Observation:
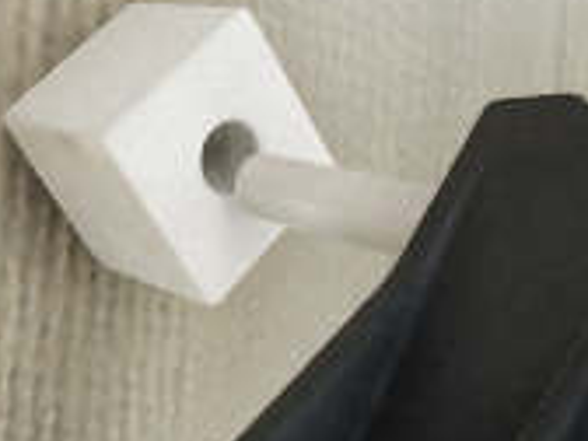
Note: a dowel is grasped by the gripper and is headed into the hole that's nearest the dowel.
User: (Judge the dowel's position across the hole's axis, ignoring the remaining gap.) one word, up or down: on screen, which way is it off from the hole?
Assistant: down
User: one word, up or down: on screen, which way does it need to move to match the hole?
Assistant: up
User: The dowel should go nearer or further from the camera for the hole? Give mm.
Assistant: Nearer, 3.4 mm.
